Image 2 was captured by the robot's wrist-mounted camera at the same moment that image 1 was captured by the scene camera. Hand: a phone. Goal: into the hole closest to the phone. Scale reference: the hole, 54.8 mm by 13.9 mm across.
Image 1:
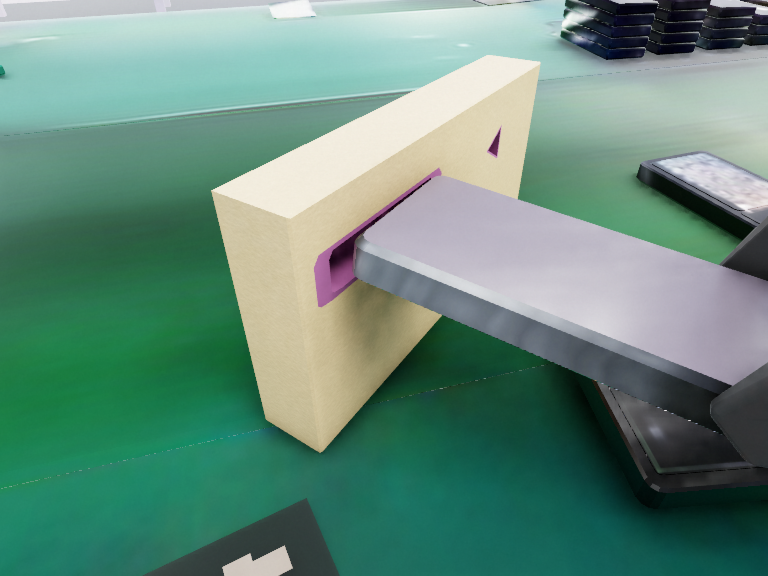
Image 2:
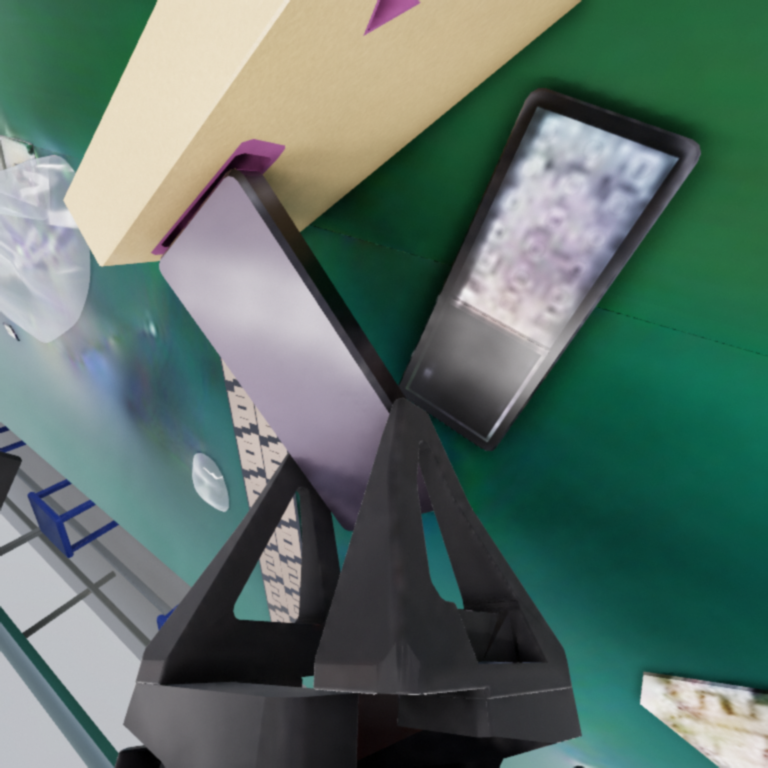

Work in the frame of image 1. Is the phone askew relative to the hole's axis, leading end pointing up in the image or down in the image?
up
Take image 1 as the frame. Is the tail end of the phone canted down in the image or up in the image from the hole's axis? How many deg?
2.2 deg down
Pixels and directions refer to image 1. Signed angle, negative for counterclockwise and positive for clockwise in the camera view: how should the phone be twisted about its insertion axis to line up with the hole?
-4.1°
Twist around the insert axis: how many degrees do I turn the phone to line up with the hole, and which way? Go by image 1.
4.1°, counterclockwise
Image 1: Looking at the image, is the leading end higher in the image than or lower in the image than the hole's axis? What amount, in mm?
4.3 mm higher
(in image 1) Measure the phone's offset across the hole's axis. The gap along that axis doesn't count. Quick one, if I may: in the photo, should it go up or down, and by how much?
Down, 4.3 mm
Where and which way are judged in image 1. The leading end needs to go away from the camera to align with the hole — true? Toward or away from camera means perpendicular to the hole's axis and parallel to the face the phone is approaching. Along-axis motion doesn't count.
yes
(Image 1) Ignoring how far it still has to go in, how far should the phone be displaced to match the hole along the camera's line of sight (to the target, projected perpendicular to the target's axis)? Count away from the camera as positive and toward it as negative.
+4.2 mm
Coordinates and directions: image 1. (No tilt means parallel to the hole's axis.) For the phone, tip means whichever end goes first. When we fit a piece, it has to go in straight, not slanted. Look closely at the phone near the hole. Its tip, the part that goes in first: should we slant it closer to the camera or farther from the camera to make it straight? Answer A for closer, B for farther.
B
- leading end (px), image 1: (395, 217)
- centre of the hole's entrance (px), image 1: (387, 230)
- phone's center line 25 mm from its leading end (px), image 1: (476, 247)
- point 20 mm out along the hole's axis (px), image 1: (446, 250)
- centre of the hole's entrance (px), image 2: (211, 206)
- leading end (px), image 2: (200, 217)
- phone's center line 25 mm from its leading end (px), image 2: (245, 283)
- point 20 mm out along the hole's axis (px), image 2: (239, 261)
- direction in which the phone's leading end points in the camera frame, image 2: [-0.54, -0.83, -0.15]
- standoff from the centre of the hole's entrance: 3.6 mm
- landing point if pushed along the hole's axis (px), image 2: (195, 207)
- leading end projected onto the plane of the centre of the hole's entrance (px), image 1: (385, 214)
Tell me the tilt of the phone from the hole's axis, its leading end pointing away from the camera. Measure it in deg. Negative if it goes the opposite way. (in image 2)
-0.5
